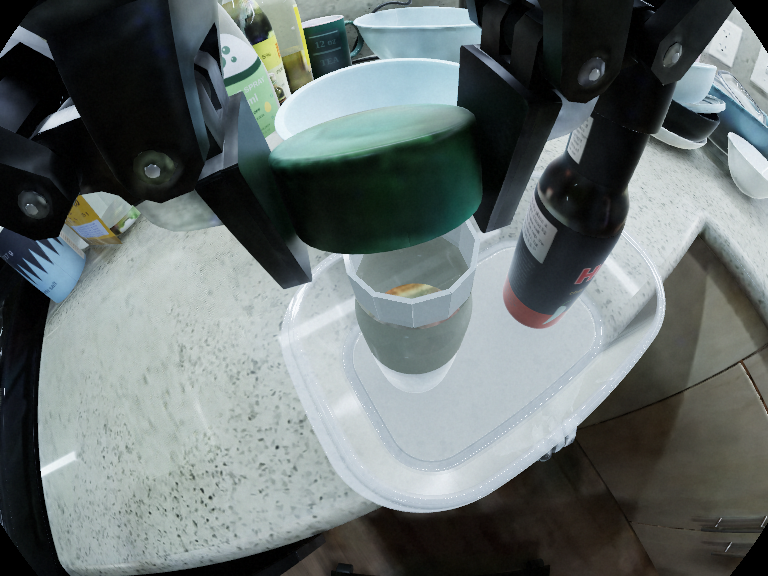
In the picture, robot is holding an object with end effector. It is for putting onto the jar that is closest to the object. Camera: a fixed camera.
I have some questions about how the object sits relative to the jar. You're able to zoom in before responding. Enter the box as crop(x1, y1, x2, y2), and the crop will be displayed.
crop(190, 90, 480, 380)
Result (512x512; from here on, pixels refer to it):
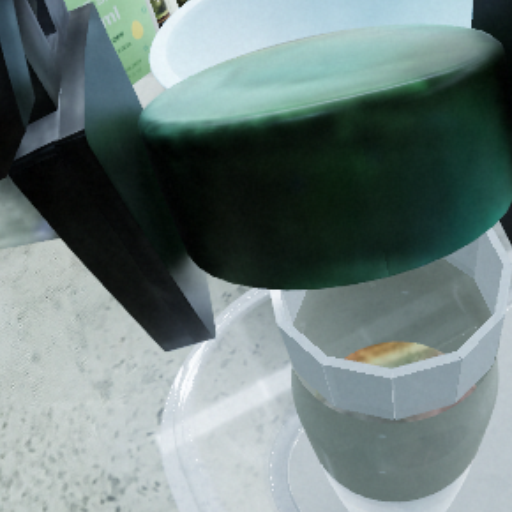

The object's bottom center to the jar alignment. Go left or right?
right

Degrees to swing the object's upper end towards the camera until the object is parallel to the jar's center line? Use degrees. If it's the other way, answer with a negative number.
15.9

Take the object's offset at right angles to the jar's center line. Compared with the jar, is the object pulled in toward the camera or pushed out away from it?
Pulled in

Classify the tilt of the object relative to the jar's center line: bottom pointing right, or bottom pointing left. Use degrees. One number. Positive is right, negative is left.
4.2

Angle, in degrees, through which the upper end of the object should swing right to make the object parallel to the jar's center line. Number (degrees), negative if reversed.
4.2

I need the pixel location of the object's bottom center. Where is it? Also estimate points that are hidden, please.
(347, 194)

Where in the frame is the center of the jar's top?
(389, 268)

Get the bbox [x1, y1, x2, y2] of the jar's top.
[267, 185, 511, 376]

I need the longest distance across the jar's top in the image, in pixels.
244

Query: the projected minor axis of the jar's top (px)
190

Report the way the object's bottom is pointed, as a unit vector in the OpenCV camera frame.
[0.19, 0.72, 0.66]

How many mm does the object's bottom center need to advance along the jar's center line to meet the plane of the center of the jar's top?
17 mm

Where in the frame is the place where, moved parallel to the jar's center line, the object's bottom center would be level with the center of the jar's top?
(359, 277)

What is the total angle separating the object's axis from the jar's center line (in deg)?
16.4
